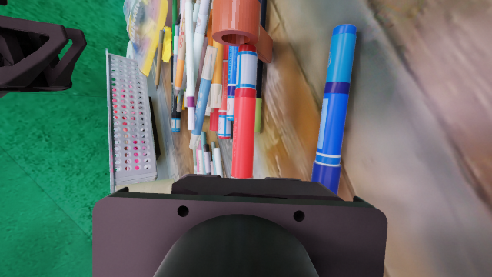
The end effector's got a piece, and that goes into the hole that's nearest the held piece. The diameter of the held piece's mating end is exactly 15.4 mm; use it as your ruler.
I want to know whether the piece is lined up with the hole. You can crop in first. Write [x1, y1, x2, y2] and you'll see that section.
[210, 20, 310, 120]
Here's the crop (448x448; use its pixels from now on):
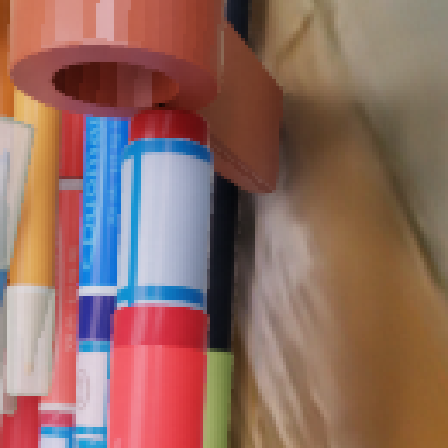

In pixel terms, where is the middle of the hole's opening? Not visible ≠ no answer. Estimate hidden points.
(115,86)

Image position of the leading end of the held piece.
(169,120)

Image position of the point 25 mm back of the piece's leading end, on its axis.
(163,267)

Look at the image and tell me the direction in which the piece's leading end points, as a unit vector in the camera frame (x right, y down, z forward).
[0.04, -1.00, -0.04]

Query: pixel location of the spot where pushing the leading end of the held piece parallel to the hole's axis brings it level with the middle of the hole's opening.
(169,115)

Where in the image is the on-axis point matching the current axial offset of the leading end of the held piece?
(115,91)

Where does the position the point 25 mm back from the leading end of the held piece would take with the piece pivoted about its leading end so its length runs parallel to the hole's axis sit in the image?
(162,268)

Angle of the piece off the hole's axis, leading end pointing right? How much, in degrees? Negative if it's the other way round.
0

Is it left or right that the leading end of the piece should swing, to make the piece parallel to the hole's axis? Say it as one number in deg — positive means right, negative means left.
0

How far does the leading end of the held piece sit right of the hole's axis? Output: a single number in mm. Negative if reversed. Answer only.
+9.2

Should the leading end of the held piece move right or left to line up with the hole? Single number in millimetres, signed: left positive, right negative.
+9.2

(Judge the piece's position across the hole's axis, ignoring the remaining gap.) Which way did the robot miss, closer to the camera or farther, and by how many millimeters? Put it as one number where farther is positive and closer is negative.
+12.7 mm

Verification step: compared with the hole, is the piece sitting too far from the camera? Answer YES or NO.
YES

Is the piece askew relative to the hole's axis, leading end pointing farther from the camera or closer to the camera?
farther

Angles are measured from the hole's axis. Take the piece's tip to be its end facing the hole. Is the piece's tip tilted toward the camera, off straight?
No.
